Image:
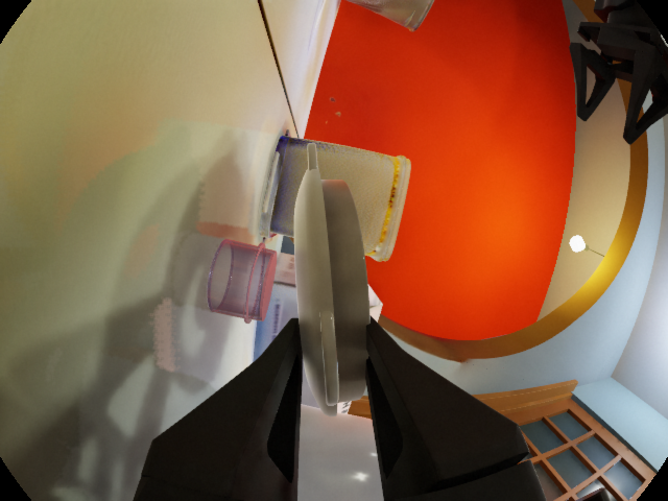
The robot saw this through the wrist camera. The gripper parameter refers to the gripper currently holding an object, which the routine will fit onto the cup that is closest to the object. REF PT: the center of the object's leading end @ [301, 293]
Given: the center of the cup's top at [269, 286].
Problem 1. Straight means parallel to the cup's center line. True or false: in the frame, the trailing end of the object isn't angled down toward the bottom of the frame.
True
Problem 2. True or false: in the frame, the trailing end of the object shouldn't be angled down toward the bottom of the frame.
False
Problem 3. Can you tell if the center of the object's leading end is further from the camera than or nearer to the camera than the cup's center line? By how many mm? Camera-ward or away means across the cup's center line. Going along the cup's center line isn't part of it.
Can't tell exactly from this view: probably between 14.0 mm nearer and 10.0 mm further. A closer look or another angle would help.
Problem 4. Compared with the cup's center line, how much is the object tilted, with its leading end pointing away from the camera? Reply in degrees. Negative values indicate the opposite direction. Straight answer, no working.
3
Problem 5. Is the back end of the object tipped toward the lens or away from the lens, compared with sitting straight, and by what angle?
Toward the lens, 3°
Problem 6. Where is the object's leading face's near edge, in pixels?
[295, 294]
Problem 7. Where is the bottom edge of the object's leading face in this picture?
[308, 384]
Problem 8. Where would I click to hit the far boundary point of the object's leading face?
[303, 292]
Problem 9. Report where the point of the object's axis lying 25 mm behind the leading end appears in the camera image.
[344, 290]
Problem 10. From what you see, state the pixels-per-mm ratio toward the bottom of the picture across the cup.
1.8
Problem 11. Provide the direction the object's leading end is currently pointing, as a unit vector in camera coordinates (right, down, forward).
[-0.99, 0.06, -0.09]
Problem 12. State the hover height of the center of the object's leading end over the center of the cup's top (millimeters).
18.0 mm
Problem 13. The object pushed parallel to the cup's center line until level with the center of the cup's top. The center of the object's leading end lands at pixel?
[270, 287]
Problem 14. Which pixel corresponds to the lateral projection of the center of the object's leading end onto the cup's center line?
[301, 292]
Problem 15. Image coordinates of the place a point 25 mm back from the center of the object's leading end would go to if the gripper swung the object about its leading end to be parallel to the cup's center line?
[343, 300]
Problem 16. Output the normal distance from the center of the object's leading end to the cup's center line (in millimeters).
3.9 mm
